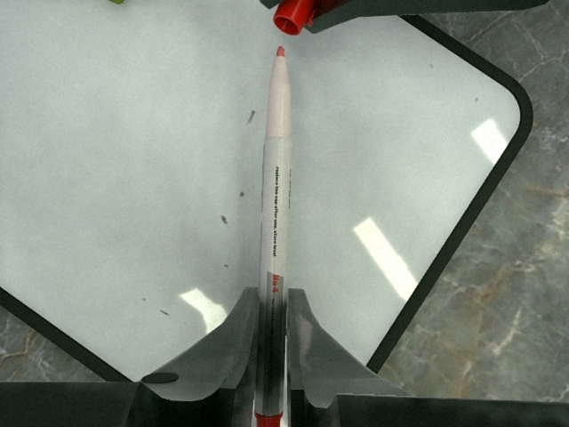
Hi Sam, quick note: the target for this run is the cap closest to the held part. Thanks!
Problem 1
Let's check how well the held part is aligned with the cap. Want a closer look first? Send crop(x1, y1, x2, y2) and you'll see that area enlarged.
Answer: crop(180, 0, 340, 160)
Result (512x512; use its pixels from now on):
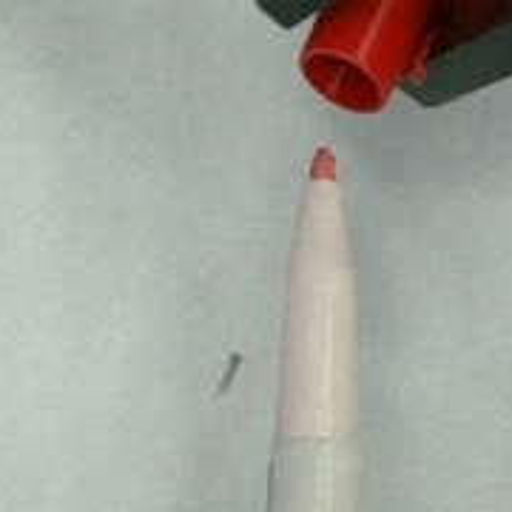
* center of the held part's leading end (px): [324, 148]
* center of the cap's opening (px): [342, 82]
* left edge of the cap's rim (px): [305, 61]
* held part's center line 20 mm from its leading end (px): [318, 331]
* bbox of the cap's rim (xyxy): [304, 53, 380, 110]
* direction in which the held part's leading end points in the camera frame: [0.03, -1.00, 0.01]
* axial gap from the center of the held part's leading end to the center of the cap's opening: 5.6 mm
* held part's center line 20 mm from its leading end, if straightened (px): [248, 311]
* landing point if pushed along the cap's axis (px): [345, 103]
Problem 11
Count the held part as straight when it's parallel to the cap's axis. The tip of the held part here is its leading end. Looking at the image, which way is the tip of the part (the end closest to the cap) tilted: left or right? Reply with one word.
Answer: left
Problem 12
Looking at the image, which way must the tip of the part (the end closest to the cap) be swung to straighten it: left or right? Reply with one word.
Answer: right
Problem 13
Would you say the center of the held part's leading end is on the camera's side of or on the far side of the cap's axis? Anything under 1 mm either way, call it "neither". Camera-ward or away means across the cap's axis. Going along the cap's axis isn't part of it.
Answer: far side
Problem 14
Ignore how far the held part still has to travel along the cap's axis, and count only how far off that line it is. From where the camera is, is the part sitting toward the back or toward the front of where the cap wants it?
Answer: back
